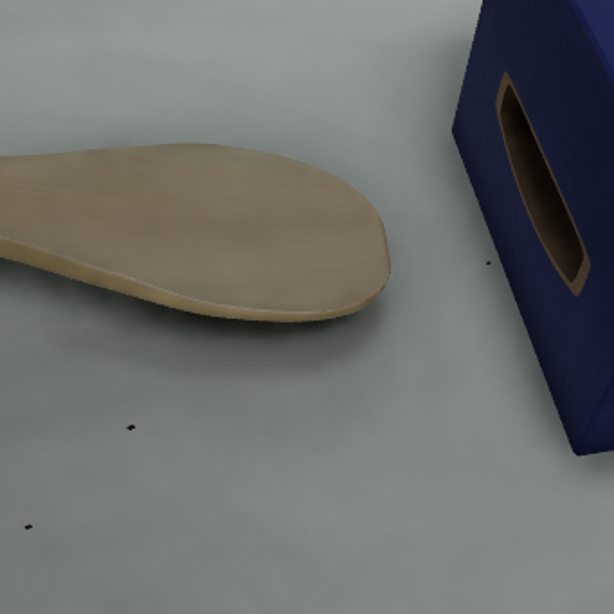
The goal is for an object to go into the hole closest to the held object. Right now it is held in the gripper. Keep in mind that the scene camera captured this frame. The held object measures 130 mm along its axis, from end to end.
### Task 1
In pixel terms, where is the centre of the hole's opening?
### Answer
[536, 185]
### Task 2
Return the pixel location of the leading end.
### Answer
[387, 249]
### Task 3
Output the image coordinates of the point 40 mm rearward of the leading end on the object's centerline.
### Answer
[56, 212]
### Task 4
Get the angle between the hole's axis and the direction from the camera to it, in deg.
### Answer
68 degrees
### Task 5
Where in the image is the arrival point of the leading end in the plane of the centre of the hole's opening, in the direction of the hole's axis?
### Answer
[518, 243]
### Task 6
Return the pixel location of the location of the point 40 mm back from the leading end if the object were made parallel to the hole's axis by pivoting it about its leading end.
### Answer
[56, 265]
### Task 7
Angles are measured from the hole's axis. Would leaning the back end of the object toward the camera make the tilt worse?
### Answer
Yes
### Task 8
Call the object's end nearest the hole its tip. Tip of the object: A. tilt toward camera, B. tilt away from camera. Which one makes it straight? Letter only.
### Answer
A
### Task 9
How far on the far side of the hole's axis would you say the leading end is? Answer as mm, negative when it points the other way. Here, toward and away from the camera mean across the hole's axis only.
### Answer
8
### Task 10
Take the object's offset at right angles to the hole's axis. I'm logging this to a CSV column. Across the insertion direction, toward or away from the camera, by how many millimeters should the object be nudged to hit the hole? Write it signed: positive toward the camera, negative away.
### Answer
8
